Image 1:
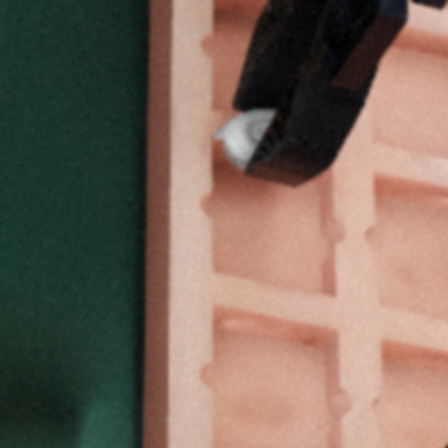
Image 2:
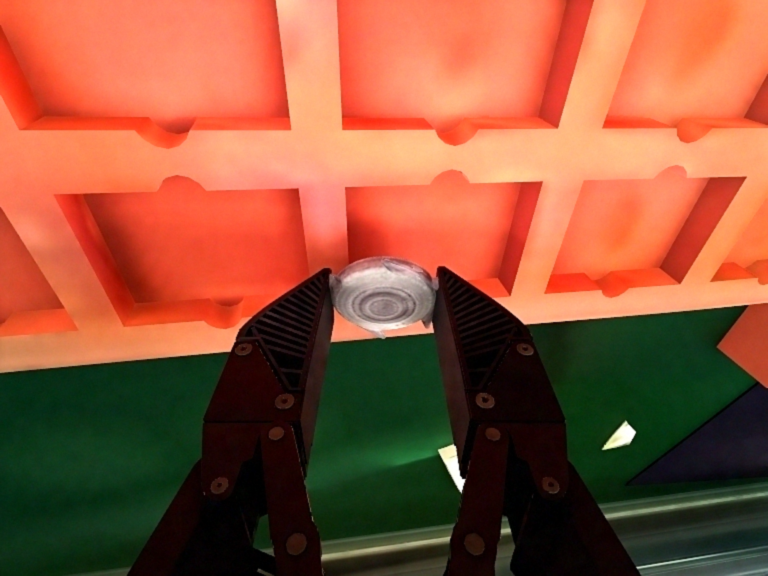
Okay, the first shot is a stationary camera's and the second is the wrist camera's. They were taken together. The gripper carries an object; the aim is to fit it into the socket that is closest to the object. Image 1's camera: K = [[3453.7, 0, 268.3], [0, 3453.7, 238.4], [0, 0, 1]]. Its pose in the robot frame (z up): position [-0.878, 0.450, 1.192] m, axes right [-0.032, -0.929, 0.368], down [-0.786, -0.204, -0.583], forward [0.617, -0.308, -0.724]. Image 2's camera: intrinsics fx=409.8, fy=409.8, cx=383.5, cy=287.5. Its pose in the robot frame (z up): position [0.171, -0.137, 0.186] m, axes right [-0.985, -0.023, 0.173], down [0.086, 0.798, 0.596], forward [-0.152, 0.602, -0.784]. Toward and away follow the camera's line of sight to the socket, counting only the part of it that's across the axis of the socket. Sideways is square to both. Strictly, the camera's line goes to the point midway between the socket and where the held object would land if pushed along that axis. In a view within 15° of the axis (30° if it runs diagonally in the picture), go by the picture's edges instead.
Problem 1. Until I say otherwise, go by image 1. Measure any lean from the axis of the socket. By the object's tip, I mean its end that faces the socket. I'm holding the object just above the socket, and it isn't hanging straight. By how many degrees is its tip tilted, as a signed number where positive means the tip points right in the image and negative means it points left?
18°

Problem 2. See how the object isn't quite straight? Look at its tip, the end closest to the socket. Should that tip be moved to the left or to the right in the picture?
Left

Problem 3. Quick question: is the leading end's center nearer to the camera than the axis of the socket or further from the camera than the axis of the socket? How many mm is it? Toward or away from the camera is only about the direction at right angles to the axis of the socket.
20.9 mm further

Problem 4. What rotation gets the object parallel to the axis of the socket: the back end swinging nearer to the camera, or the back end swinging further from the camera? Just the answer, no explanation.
Nearer

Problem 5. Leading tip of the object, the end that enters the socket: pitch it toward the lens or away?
Away

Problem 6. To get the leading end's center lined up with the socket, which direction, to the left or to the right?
Right

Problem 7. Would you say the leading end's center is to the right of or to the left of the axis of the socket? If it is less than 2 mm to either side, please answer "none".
Left
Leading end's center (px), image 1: [267, 150]
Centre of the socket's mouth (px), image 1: [273, 217]
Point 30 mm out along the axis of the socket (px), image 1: [297, 178]
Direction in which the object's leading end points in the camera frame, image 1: [-0.10, 0.73, 0.67]
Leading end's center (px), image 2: [383, 287]
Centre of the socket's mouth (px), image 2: [439, 248]
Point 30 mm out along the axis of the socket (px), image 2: [461, 289]
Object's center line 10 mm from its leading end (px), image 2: [383, 307]
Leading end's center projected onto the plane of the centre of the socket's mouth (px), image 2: [378, 268]
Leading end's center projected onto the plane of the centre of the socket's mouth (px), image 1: [255, 168]
